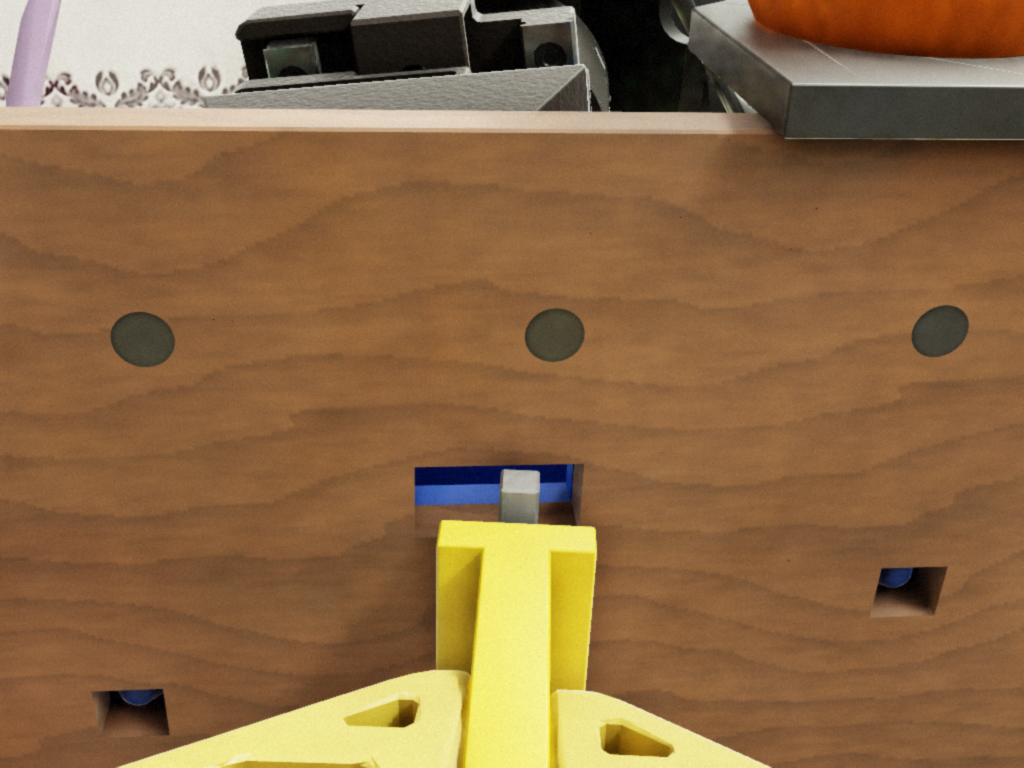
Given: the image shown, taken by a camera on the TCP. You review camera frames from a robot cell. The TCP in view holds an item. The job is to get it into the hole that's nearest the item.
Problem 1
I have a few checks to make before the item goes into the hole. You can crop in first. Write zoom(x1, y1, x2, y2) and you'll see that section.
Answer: zoom(270, 290, 730, 750)
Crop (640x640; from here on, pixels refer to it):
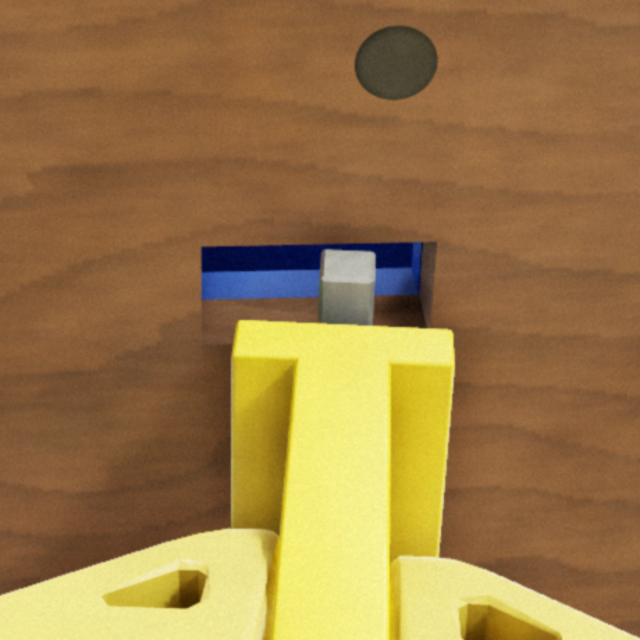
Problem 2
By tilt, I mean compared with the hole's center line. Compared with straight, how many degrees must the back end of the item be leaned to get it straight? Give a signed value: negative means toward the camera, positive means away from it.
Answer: +2°
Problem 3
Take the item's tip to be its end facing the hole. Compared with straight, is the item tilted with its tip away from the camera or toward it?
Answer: It's tilted with its tip away from the camera.
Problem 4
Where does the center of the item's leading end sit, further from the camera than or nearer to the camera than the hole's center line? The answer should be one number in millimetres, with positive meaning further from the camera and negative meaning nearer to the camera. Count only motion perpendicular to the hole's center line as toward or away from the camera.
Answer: 1.8
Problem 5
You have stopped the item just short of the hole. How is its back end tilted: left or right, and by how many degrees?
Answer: Left, 7°
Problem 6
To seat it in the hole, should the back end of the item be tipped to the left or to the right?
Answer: right
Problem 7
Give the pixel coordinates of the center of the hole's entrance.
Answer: (318, 293)
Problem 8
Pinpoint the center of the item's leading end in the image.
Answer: (344, 336)
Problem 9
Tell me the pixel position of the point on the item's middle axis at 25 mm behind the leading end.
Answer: (333, 573)
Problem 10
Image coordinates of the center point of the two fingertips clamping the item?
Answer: (331, 631)
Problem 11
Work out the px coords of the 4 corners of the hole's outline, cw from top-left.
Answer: (202, 248), (435, 243), (428, 336), (202, 342)
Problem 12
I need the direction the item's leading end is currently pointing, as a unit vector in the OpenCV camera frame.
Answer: [0.03, -0.49, 0.87]
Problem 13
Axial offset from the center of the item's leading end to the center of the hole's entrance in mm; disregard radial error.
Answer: 3.6 mm
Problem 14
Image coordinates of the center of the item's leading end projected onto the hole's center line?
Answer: (321, 320)
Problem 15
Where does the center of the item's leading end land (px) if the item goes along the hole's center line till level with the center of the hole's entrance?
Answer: (340, 308)
